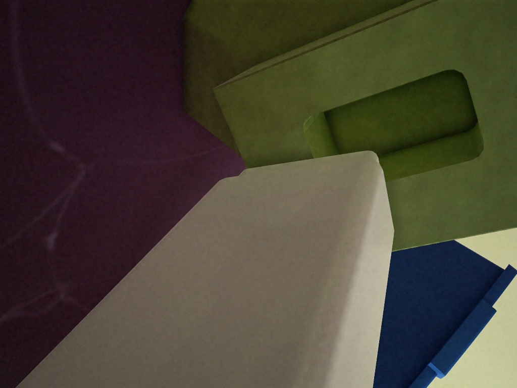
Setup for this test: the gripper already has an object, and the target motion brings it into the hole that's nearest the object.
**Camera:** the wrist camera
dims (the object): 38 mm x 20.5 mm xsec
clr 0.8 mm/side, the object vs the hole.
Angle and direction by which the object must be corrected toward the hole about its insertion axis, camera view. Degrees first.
8° counterclockwise
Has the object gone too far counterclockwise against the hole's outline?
No
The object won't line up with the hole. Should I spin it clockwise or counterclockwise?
Spin it 8° counterclockwise.
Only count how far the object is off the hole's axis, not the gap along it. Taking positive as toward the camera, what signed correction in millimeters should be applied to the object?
+15.8 mm
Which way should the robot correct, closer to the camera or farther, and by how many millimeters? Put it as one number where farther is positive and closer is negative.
-15.8 mm
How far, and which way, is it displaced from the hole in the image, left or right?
11.3 mm left
